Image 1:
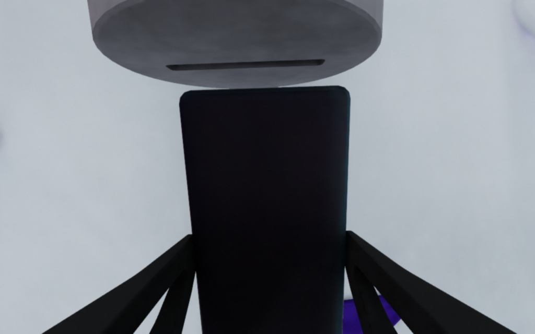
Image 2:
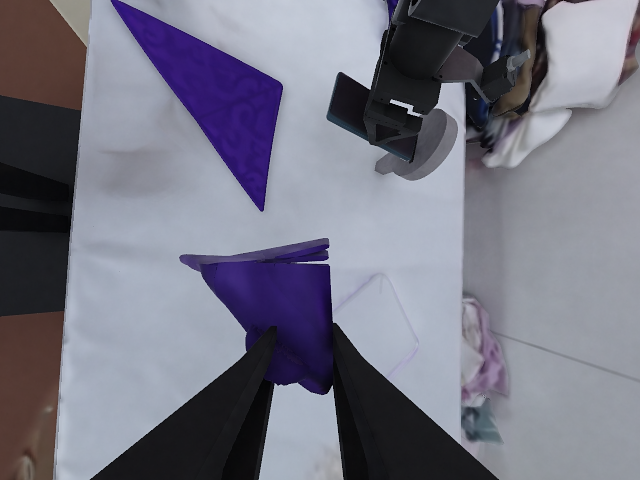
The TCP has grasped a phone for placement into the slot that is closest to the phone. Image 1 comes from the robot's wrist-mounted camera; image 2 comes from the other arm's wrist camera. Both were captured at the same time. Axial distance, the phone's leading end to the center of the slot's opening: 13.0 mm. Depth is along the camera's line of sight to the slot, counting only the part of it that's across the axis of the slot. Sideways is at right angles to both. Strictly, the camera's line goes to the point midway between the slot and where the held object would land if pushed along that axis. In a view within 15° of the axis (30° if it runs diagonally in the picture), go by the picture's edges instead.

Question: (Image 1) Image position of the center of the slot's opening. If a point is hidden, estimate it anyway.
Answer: (245, 65)

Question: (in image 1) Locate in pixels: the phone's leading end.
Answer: (264, 88)

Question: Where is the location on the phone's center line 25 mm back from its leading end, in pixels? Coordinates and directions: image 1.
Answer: (266, 147)

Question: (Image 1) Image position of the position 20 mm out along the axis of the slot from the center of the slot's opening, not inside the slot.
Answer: (247, 109)

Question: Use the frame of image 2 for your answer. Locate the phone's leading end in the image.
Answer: (413, 141)

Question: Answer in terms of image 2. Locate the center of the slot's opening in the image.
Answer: (414, 143)

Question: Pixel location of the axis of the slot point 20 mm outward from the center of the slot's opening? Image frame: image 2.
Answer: (406, 138)

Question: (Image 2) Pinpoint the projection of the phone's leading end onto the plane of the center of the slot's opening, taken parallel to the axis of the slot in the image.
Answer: (419, 145)

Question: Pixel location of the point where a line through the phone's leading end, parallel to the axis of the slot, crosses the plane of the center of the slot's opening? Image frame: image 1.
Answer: (263, 56)

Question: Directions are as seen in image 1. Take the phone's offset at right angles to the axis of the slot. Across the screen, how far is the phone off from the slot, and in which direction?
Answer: 7.8 mm to the right

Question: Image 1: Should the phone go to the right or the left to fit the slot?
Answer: It should go to the left.

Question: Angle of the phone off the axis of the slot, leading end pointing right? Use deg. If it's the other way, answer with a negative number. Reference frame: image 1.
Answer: 0

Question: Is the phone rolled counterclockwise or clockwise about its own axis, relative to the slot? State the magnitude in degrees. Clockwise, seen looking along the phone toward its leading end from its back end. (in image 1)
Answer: 0°

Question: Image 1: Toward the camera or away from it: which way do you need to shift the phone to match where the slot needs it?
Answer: Away

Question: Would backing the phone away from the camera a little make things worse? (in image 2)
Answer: No

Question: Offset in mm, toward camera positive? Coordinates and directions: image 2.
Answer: 14.2 mm
